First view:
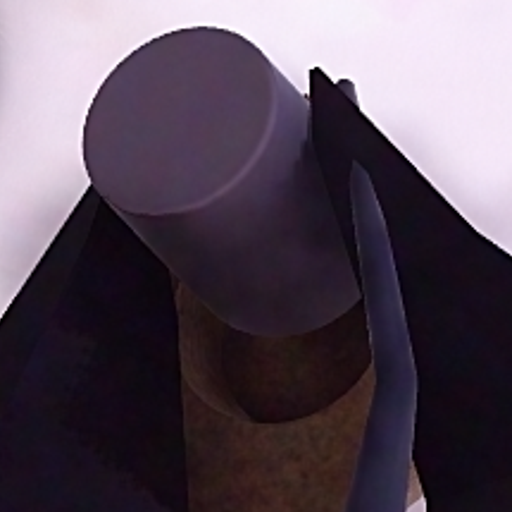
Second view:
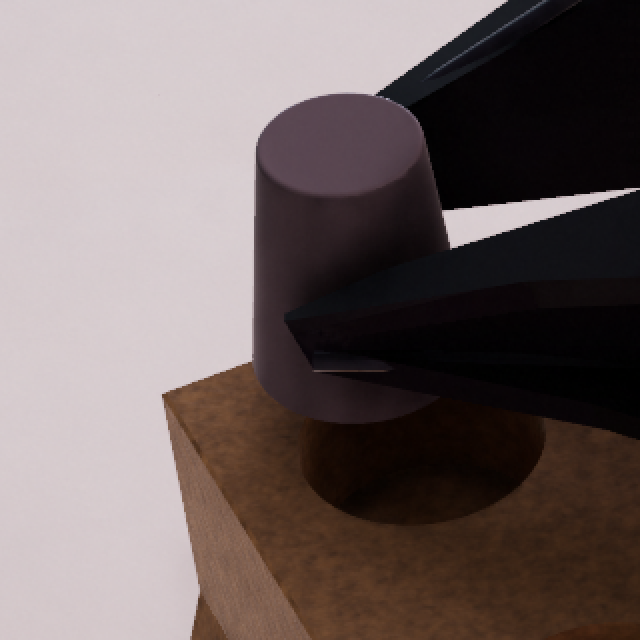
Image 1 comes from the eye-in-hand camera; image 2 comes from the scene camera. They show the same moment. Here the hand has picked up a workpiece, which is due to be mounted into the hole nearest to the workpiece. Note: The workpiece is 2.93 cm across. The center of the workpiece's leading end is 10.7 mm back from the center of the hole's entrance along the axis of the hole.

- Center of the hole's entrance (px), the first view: (273, 312)
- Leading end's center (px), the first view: (283, 232)
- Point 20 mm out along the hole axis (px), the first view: (220, 270)
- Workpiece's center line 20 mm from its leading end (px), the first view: (228, 174)
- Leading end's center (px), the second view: (362, 348)
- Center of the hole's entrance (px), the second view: (421, 438)
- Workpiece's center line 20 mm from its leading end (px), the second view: (349, 232)
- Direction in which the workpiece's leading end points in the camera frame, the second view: [0.08, 0.71, 0.69]
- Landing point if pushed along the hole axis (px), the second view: (370, 408)
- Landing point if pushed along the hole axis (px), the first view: (306, 257)
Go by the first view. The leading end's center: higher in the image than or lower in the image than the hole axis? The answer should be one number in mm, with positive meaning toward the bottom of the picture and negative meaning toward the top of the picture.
-7.8
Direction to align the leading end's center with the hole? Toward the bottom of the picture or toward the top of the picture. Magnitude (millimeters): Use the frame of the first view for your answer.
Down, 7.8 mm
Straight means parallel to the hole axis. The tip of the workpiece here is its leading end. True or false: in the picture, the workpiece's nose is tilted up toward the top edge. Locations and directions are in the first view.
True
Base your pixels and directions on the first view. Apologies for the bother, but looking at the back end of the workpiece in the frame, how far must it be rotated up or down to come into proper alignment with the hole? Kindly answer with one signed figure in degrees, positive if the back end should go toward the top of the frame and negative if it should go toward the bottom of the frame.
+2°
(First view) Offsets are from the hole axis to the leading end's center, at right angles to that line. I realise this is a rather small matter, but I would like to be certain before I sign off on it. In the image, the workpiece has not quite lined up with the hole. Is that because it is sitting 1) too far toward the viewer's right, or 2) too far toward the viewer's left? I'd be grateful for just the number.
1
